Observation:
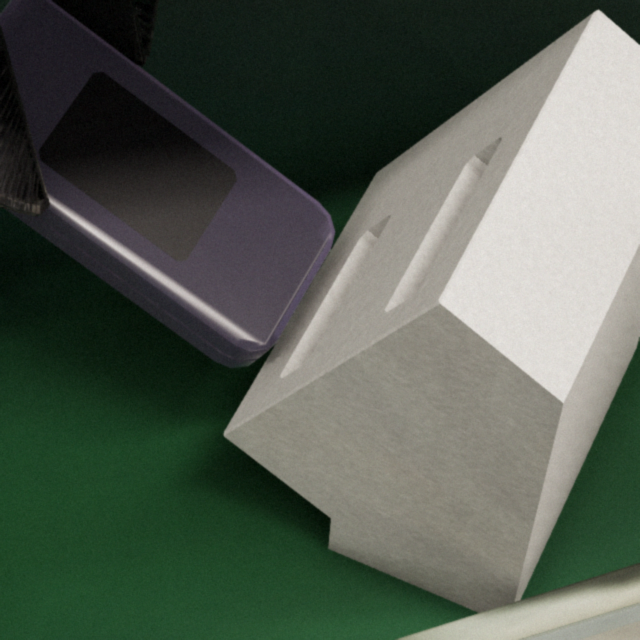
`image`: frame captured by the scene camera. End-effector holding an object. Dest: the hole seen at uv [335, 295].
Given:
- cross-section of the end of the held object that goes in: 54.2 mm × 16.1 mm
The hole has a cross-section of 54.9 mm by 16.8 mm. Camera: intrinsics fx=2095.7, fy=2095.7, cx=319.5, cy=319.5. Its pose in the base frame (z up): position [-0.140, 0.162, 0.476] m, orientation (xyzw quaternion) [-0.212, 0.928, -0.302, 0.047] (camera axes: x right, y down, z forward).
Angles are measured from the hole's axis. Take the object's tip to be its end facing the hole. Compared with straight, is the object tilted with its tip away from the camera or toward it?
It's tilted with its tip toward the camera.
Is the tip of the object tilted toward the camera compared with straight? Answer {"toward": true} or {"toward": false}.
{"toward": true}
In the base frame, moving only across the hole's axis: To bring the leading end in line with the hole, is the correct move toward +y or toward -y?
+y
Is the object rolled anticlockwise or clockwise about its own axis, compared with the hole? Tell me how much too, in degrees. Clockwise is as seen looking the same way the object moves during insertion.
0.9° clockwise
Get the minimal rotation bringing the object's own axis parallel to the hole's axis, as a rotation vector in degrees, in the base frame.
[0, -3, 0]
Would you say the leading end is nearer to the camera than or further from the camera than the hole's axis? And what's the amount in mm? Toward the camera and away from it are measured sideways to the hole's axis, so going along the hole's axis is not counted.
18.5 mm further
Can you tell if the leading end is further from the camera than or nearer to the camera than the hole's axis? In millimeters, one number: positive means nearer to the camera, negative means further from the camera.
-18.5
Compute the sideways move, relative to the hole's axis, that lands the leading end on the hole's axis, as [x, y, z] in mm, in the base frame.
[-9.9, 3.6, 17.2]
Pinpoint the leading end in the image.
(295, 302)
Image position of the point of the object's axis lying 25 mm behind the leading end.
(222, 248)
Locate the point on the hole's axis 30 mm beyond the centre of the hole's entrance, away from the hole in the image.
(248, 226)
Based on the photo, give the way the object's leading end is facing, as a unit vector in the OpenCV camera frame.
[0.79, 0.59, 0.19]
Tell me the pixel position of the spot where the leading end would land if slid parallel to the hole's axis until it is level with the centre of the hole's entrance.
(305, 310)
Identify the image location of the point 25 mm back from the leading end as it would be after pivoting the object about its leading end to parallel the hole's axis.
(224, 246)
